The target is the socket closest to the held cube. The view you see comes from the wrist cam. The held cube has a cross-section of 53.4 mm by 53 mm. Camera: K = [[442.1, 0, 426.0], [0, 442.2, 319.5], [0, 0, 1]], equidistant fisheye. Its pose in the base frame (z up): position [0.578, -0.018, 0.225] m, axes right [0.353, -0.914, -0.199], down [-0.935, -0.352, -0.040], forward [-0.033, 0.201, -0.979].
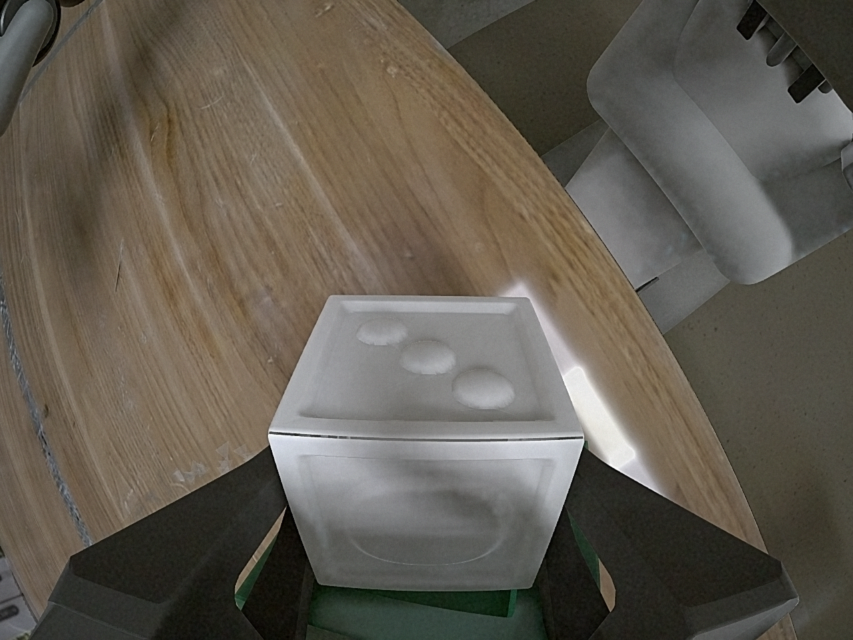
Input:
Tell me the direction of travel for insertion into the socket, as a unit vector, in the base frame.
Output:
[-0.89, -0.26, -0.38]
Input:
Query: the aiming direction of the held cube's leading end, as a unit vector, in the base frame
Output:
[-0.84, -0.21, -0.50]
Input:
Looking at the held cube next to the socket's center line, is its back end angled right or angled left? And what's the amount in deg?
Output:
1 degree right
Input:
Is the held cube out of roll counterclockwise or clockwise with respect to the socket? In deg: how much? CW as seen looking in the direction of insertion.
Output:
13 degrees counterclockwise
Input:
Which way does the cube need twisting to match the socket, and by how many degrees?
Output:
Clockwise, 13°
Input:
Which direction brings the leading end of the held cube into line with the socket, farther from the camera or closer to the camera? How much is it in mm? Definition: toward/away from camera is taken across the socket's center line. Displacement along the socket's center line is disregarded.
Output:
0 mm
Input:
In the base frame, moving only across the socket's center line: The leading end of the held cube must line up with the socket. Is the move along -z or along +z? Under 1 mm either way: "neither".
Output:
neither
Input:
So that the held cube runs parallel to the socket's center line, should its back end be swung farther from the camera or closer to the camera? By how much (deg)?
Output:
8 degrees farther
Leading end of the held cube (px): [426, 509]
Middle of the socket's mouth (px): [428, 525]
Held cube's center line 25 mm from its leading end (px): [427, 448]
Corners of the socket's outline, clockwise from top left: [370, 456], [528, 477], [513, 618], [302, 574]
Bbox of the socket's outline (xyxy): [302, 456, 528, 618]
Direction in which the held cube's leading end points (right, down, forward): [-0.01, 0.88, 0.48]
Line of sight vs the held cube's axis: 37 degrees
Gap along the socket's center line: 7 mm
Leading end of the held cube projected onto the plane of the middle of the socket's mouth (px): [426, 525]
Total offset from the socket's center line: 1 mm
